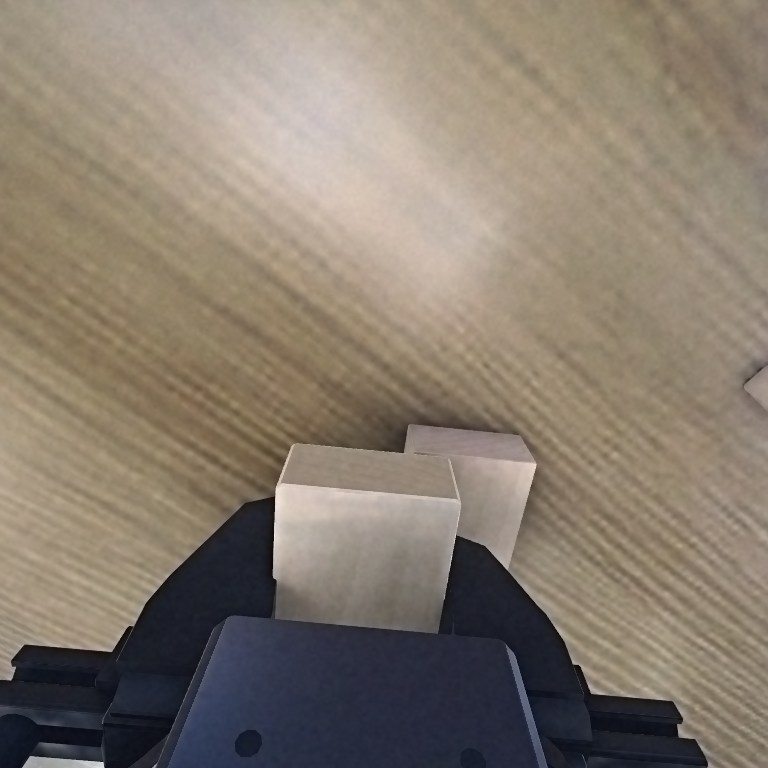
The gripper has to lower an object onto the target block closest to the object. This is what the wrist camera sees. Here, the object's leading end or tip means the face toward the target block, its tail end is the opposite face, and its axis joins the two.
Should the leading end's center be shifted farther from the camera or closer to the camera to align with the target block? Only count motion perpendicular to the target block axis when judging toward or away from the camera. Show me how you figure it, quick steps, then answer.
Leading end at (357, 584), target block at (453, 561)
Gap along the axis ≈ 22.0 mm
Pushed straight on, it lands at (359, 516)
Its miss has a component of 54.8 px closer to the camera
Scale that way ≈ 3.3 px/mm
Offset = 54.8 / 3.3 = 16.6 mm
So: farther
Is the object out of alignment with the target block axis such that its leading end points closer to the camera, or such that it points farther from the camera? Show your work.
Leading end at (357, 584)
10 mm back along its center line: (354, 622)
If it were straight, that would be at (356, 624)
The difference has a component of 1.7 px closer to the camera
At about 4.15 px/mm, that's 1.7 / 4.15 = 0.4 mm
Its tail end leans asin(0.4 / 10) = 2° that way, so its leading end points farther from the camera
So: farther
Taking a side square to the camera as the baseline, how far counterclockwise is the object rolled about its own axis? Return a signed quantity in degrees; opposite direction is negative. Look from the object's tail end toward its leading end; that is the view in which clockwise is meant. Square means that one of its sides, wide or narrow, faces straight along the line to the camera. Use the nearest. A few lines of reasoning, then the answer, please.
Across its leading end, its midline runs from (285, 578) to (428, 589)
Square to the camera, that would run from (285, 579) to (428, 588)
So it's rolled about 2° clockwise
So: -2
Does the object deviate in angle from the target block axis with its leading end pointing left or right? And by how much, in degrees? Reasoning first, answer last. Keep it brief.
Leading end at (357, 584)
10 mm back along its center line: (354, 622)
If it were straight, that would be at (356, 624)
The difference has a component of 1.3 px left
At about 5.49 px/mm, that's 1.3 / 5.49 = 0.2 mm
Its tail end leans asin(0.2 / 10) = 1° that way, so its leading end points right
So: right, 1°
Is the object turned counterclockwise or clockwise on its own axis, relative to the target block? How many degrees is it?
counterclockwise, 1°
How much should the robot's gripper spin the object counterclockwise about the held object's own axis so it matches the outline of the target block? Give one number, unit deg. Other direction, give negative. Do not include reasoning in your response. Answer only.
-1
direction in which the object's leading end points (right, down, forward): [0.00, -0.34, 0.94]
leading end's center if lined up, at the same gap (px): (469, 634)
